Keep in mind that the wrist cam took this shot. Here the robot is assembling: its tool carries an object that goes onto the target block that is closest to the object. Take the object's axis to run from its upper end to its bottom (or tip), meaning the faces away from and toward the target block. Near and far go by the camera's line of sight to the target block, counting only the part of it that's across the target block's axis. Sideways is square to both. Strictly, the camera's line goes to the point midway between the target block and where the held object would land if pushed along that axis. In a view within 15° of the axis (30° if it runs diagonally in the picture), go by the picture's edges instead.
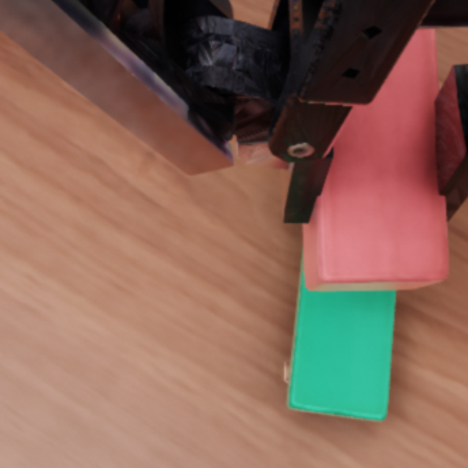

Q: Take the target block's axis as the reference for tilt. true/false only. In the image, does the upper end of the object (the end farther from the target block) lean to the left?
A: false

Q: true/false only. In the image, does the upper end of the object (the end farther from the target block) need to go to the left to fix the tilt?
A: true

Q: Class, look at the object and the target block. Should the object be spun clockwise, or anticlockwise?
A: clockwise

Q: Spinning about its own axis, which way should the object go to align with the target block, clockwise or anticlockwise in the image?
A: It should go clockwise.

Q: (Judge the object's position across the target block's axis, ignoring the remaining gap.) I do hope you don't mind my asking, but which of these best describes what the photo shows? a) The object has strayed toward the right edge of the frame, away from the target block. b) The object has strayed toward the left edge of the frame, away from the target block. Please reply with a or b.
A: b

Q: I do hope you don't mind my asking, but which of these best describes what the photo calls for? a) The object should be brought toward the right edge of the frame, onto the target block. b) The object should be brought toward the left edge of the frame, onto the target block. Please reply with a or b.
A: a

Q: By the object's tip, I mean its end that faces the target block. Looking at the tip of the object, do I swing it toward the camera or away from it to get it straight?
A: Toward

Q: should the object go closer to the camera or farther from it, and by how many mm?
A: closer to the camera, 13 mm

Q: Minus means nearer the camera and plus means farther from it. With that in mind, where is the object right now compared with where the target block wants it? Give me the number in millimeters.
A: +13 mm

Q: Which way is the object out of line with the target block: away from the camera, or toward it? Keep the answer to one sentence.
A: It is out of line away from the camera.
